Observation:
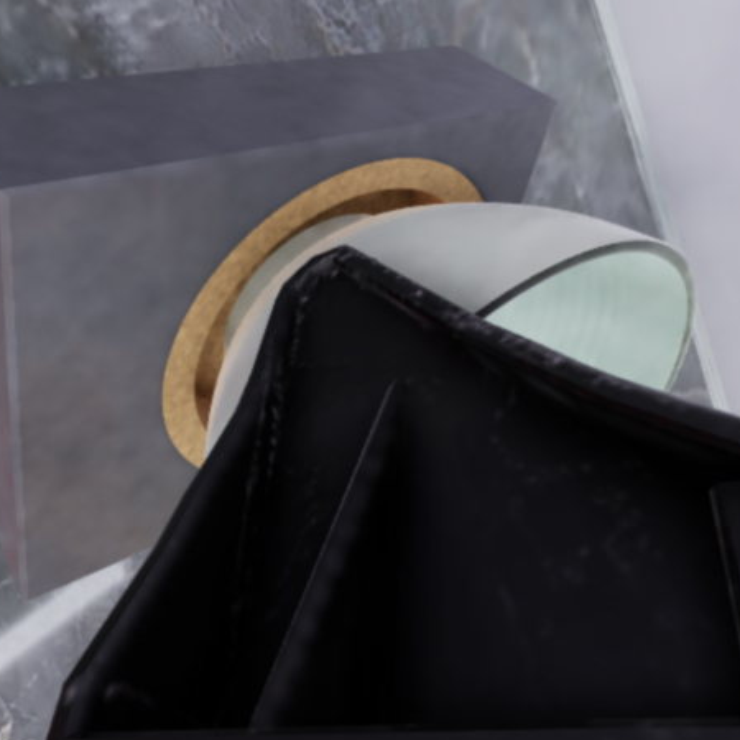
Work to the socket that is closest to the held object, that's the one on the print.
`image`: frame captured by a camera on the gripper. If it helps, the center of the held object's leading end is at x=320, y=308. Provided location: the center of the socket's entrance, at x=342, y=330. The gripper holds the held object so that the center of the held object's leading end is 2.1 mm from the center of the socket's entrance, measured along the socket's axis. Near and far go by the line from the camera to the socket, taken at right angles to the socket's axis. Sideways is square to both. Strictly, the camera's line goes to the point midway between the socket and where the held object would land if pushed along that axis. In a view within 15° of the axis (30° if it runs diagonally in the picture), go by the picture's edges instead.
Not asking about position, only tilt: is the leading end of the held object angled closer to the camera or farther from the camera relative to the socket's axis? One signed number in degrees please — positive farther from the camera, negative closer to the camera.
0
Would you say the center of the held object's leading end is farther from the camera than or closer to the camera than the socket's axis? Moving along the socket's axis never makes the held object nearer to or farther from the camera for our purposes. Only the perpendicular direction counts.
closer
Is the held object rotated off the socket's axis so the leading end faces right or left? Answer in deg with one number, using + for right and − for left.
0
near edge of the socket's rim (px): x=268, y=250
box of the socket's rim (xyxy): [194, 188, 467, 455]
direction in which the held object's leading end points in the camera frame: [-0.53, -0.50, 0.69]
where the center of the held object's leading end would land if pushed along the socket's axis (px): x=315, y=303
